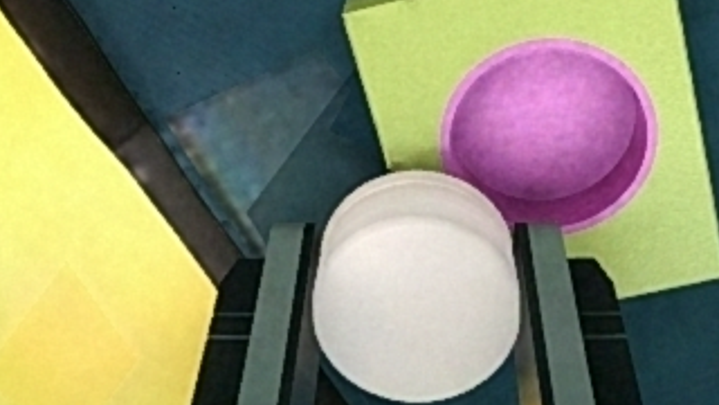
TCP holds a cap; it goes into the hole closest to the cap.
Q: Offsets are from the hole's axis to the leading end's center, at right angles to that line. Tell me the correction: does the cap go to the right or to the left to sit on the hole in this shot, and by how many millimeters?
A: To the right, 24.4 millimeters
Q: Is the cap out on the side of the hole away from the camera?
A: Yes
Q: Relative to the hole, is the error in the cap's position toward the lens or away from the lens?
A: Away from the lens
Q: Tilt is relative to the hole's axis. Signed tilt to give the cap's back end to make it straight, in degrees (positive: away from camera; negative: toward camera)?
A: +2.9°
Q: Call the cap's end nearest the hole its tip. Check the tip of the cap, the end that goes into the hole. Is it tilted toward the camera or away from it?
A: Away from it
